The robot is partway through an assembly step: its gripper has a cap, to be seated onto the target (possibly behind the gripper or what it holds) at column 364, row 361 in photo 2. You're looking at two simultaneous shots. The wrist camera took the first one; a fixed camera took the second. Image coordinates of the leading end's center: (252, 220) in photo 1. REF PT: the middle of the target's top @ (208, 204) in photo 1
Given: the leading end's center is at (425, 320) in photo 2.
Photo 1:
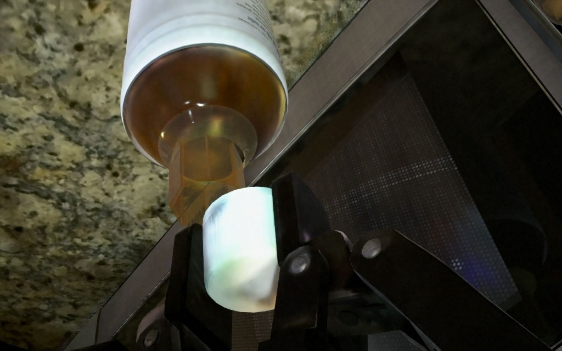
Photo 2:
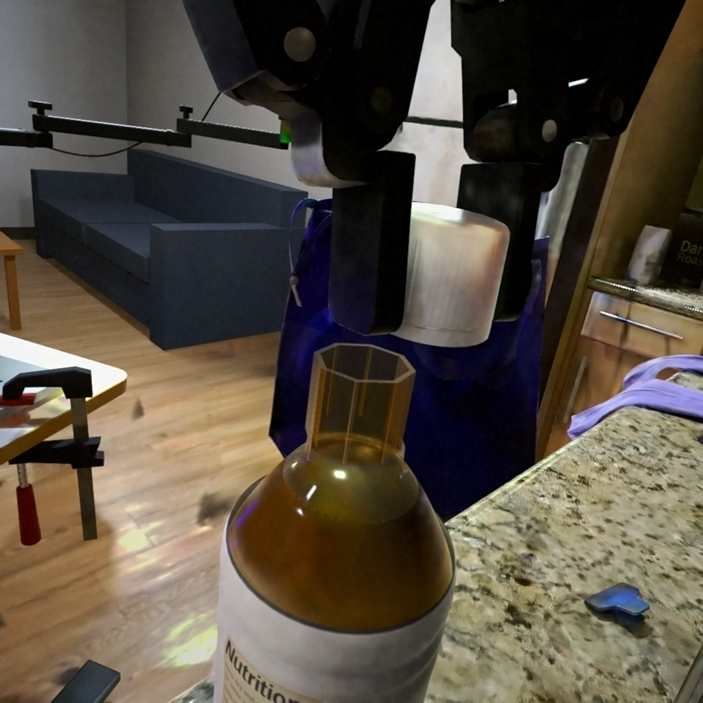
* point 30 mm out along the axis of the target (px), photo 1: (212, 276)
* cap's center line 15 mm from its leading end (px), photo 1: (257, 259)
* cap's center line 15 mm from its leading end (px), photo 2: (438, 259)
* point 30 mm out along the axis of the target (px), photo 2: (383, 239)
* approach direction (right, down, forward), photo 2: [-0.13, 0.92, 0.36]
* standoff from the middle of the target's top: 12 mm
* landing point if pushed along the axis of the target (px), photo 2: (417, 365)
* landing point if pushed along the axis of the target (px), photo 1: (248, 194)
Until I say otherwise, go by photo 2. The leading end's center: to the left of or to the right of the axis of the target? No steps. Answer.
right
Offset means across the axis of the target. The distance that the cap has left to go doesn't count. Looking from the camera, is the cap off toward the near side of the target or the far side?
Far side
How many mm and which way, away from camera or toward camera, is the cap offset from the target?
4 mm away from the camera.
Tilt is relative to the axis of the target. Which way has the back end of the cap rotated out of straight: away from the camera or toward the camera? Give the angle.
Toward the camera, 3°
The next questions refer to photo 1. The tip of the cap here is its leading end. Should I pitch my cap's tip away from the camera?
Yes.
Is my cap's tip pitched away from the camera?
No.
